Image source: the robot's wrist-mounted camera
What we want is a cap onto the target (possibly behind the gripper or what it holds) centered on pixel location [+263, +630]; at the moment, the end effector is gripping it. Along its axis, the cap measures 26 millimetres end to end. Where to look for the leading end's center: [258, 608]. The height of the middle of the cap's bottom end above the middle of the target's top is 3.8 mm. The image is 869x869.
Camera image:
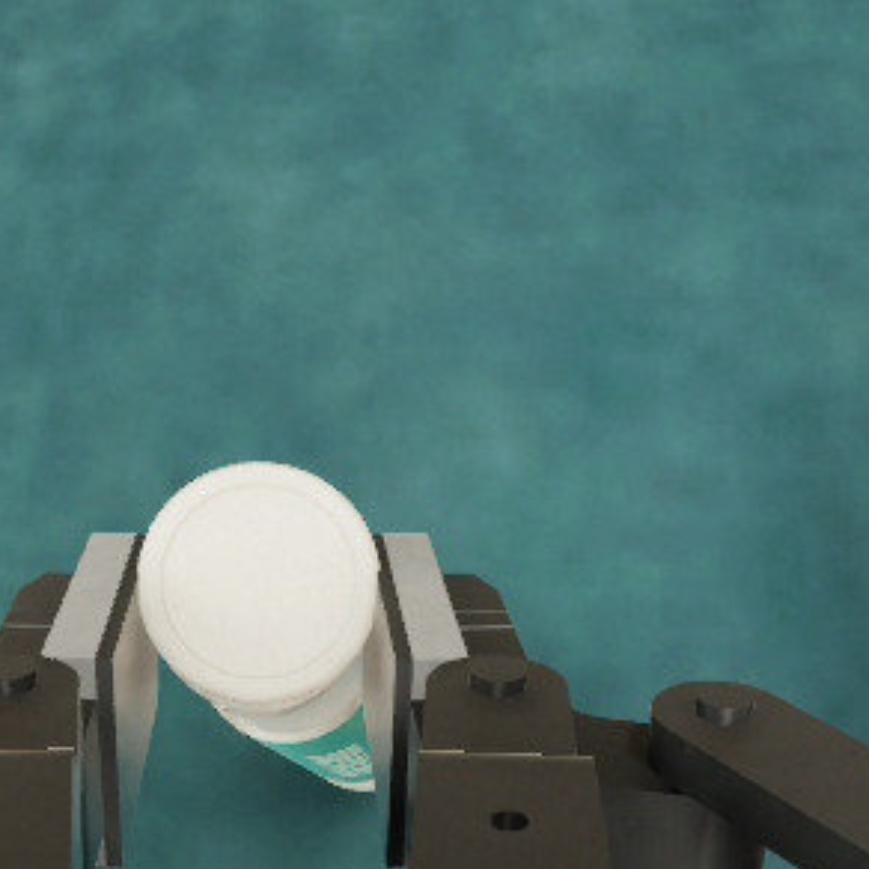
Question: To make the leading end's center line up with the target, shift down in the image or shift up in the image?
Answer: Down
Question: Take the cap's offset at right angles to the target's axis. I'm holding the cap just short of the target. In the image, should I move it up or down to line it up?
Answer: down
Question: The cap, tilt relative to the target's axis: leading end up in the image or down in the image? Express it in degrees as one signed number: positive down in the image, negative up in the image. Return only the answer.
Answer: -7
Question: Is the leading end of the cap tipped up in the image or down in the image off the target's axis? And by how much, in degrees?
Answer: Up, 7°
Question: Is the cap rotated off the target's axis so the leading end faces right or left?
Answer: Left
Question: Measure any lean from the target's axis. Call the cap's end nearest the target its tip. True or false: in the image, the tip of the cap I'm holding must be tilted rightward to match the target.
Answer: True
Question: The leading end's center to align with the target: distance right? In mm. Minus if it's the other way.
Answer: 0
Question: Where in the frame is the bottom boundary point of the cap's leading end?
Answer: [258, 712]
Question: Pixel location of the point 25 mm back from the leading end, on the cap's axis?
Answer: [258, 581]
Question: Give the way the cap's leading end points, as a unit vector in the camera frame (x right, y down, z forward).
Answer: [0.02, 0.26, 0.97]
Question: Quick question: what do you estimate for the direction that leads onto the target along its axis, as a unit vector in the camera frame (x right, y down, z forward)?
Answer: [0.25, 0.36, 0.90]
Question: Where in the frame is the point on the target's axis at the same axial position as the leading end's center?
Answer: [256, 623]
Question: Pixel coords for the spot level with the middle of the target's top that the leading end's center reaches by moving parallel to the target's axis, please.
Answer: [265, 615]
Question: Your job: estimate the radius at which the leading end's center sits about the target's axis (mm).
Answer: 2 mm
